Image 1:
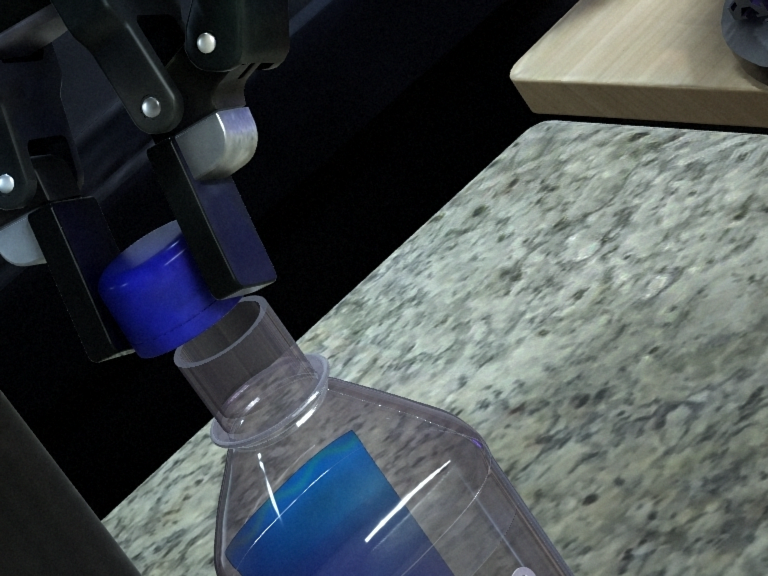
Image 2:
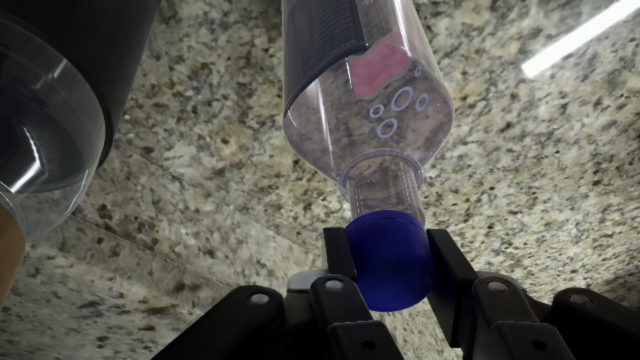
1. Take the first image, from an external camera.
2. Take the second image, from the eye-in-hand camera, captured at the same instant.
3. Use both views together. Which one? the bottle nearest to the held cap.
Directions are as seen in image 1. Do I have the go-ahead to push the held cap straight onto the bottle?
No. Tilt the held cap's tail end 7 degrees to the near side, pivoting on its leading end. Shift the held cap 3 mm right. Then slide it straight on.

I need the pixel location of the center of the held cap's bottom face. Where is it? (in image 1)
[193, 319]

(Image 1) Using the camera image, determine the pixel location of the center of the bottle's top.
[220, 331]

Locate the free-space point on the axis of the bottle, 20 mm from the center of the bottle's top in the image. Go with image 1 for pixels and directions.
[172, 264]

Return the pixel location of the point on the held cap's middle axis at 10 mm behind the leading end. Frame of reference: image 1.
[169, 283]

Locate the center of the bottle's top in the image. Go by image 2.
[389, 225]

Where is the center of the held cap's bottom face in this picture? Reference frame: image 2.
[382, 241]

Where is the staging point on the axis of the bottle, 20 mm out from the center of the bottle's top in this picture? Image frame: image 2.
[398, 274]

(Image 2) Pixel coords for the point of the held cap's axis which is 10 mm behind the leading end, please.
[386, 264]

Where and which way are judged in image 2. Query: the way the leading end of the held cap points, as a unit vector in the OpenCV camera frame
[-0.03, -0.63, 0.77]

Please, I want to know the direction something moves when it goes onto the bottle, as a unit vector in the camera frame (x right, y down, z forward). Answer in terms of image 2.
[-0.06, -0.72, 0.69]

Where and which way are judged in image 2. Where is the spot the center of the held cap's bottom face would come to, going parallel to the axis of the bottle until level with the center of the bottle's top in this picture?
[379, 227]

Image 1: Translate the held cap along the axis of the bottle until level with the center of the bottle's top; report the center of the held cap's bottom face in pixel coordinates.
[208, 339]

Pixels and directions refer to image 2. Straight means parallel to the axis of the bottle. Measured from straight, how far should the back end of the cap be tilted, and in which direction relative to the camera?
7°, away from the camera

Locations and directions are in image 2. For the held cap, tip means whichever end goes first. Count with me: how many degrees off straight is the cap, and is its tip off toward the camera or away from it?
7 degrees, away from the camera.
